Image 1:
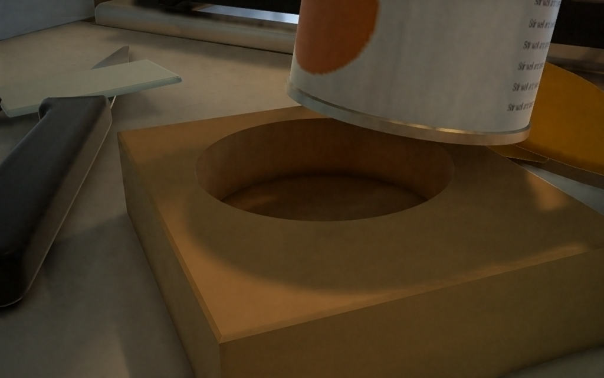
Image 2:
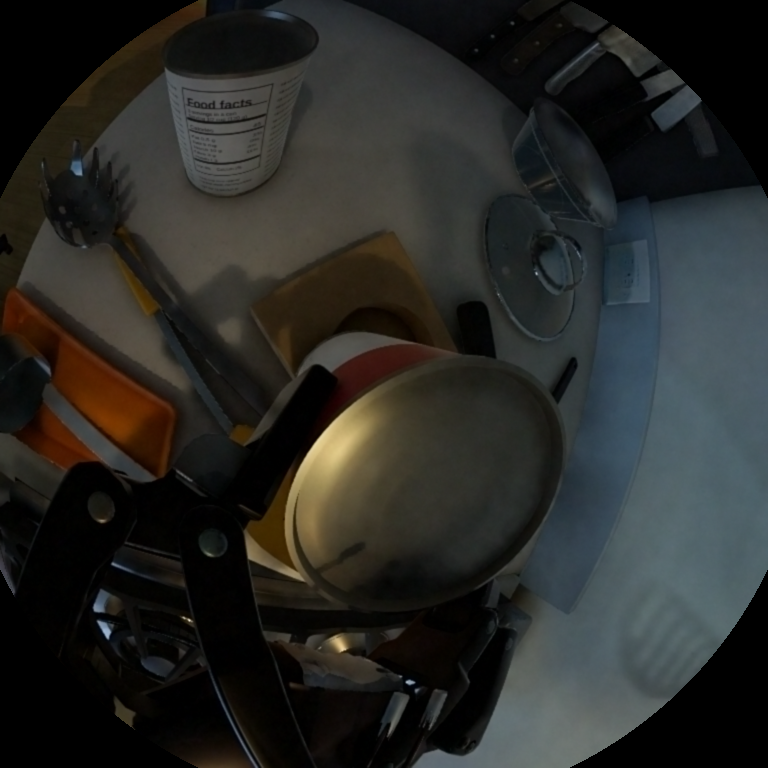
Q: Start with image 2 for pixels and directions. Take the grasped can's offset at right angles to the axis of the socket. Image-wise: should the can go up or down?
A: Up

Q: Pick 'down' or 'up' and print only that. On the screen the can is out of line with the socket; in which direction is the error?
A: down

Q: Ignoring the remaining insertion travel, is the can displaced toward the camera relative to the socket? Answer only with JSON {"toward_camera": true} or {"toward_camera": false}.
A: {"toward_camera": true}

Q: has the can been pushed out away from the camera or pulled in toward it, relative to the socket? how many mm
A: pulled in toward the camera, 19 mm

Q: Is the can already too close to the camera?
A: Yes

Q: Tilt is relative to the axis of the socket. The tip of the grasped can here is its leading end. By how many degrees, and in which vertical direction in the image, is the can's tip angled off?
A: 9° up

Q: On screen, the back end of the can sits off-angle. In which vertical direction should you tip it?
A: Up

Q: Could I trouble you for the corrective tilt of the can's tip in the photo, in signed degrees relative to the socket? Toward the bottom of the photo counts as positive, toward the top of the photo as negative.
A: +9°

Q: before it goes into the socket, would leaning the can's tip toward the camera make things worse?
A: no
